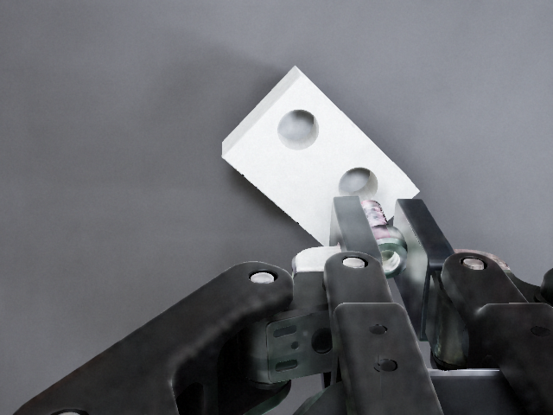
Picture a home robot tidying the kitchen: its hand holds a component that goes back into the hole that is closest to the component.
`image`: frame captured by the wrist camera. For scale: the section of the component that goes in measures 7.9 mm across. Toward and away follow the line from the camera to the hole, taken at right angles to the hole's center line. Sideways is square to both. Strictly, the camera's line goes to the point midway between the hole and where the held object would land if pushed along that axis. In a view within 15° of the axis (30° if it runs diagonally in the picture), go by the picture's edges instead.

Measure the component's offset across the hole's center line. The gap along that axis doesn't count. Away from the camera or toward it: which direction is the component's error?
Away from the camera.
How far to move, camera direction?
6 mm toward the camera.
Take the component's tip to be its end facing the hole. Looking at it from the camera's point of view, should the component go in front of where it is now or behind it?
front
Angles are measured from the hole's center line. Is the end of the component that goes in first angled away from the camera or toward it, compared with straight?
toward
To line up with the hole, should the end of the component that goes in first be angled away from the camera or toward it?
away
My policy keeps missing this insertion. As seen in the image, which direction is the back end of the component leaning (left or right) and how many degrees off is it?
Left, 5 degrees
